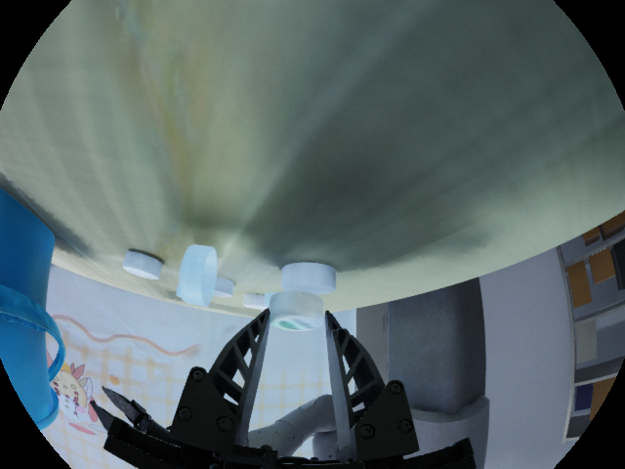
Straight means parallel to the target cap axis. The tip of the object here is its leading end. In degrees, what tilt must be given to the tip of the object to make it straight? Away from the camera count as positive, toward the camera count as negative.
-14°
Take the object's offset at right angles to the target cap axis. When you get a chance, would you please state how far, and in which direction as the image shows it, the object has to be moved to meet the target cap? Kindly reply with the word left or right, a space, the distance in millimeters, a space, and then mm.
right 6.9 mm
